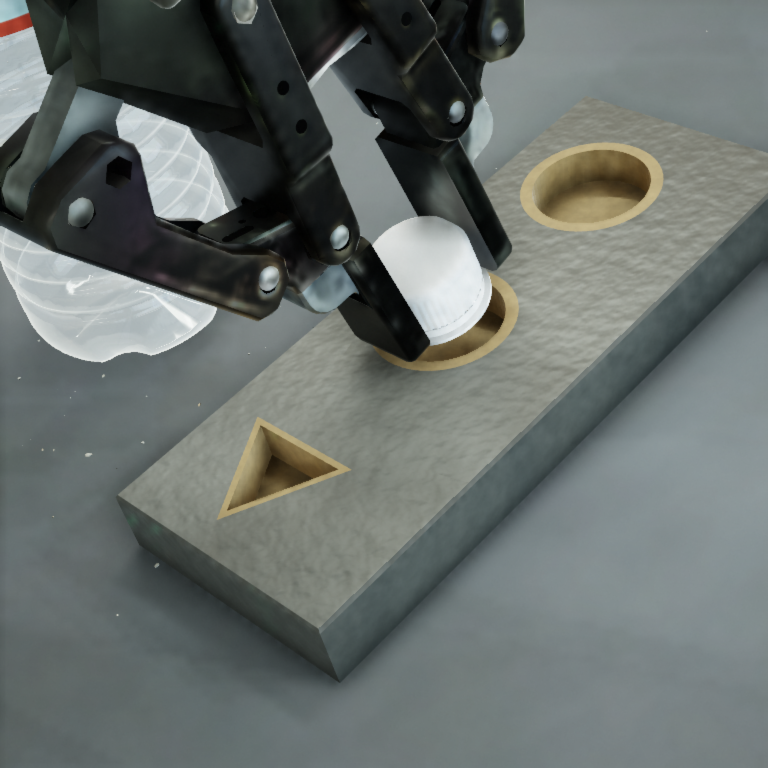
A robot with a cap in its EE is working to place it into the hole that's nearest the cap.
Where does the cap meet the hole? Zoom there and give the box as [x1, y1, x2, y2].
[320, 190, 560, 430]
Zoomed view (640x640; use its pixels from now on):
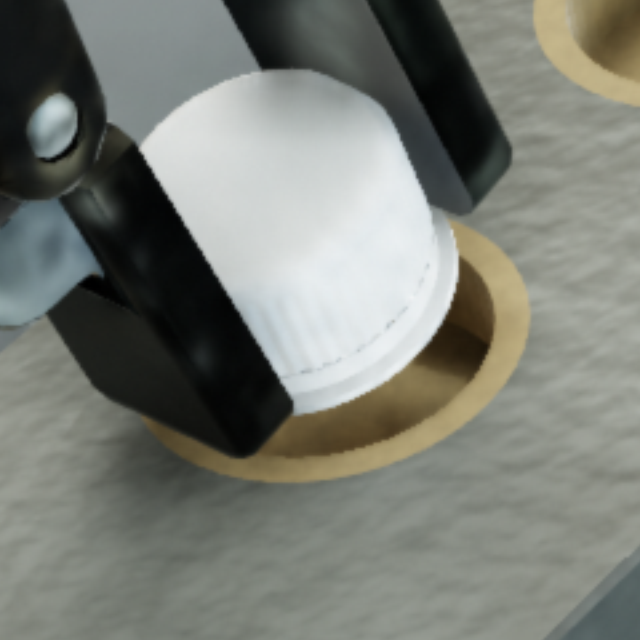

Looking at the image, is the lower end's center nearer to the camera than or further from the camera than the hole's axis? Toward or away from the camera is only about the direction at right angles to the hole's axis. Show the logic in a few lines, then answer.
Lower end at (309, 294), hole at (328, 340)
Gap along the axis ≈ 4.5 mm
Pushed straight in, it lands at (319, 332)
Its miss has a component of 10.3 px further from the camera
Scale that way ≈ 7.28 px/mm
Offset = 10.3 / 7.28 = 1.4 mm
Answer: Further

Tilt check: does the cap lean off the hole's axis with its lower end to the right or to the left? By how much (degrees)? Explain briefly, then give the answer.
Lower end at (309, 294)
10 mm back along its center line: (275, 223)
If it were straight, that would be at (287, 207)
The difference has a component of 14.8 px to the left
At about 11.59 px/mm, that's 14.8 / 11.59 = 1.3 mm
Its rear end leans asin(1.3 / 10) = 7° that way, so its lower end points to the right
Answer: 7° right

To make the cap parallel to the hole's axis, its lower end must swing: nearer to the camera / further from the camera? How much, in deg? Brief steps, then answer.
If it were straight, the cap would be seen about 50° from end-on
It's seen about 42° from end-on
Its rear end leans 50 - 42 = 8° nearer to the camera, so its lower end points further from the camera
Answer: 8° nearer

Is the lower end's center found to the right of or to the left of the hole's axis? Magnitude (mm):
0.6 mm left

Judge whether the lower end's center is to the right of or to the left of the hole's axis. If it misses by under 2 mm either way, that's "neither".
neither
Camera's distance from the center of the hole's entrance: 37.3 cm
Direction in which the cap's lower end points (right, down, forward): [0.32, 0.57, 0.76]
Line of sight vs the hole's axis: 50°
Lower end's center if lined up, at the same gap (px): (318, 302)
